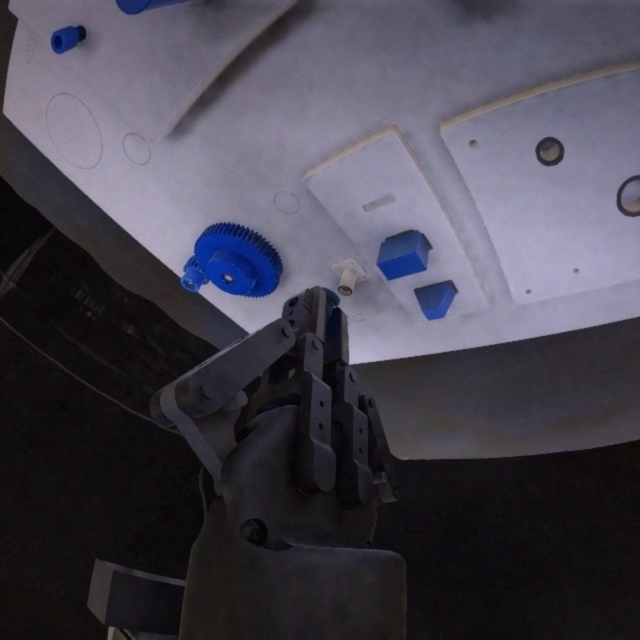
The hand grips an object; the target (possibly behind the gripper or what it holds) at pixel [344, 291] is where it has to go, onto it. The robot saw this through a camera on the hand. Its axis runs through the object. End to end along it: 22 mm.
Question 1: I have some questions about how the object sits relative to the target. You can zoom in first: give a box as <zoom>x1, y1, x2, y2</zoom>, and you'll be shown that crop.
<zoom>280, 220, 380, 320</zoom>
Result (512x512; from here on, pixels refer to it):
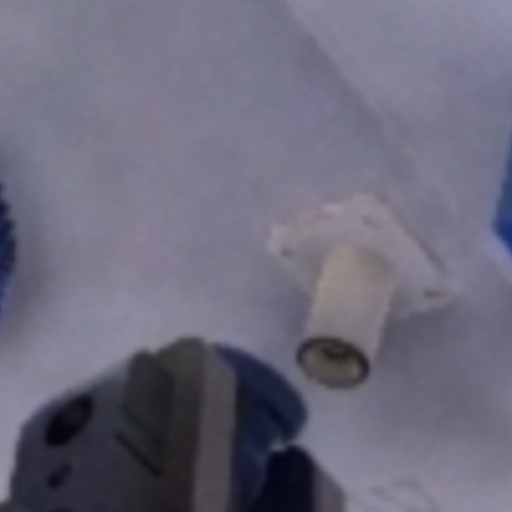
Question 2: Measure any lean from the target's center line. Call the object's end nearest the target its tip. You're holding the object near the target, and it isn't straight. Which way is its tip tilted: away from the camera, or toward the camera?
toward
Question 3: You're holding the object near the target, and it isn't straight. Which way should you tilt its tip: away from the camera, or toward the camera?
away
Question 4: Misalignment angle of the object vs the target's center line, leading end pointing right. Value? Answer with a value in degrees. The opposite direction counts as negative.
14
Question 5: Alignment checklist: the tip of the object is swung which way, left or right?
right
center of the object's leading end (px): [254, 381]
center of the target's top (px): [332, 365]
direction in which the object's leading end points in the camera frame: [0.52, -0.81, 0.27]
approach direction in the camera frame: [0.27, -0.80, 0.54]
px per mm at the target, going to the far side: 5.6
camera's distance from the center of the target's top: 18.6 cm
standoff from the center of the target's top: 5 mm
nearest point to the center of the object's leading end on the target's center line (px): [321, 400]
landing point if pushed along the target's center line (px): [266, 347]
